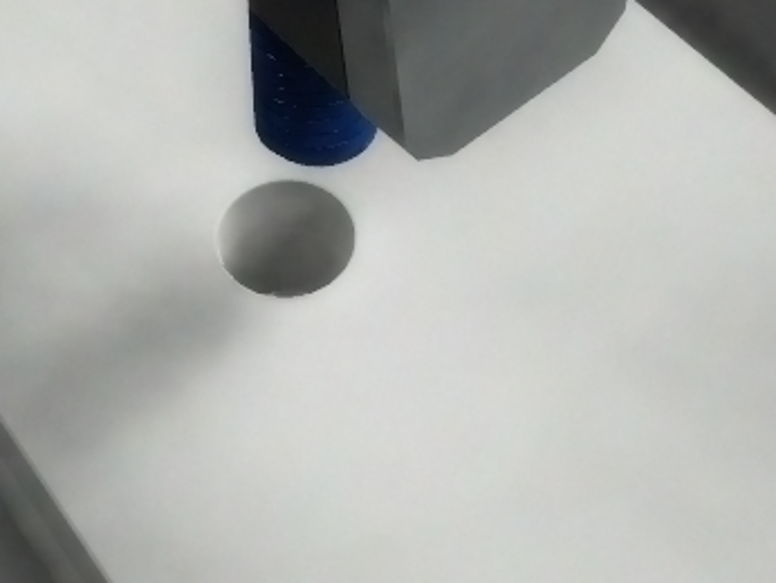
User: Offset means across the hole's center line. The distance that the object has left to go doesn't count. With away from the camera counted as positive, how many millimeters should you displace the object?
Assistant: -1.9 mm

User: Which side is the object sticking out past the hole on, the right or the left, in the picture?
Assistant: right

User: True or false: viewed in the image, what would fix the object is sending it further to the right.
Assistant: False

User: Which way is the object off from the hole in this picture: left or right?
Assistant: right

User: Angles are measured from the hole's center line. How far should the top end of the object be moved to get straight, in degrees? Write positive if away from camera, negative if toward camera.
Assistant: -9°

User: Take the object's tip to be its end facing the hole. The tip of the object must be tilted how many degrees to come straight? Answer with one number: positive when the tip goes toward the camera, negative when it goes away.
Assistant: -9°

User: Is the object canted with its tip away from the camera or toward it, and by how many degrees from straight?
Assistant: Tip toward the camera, 9°
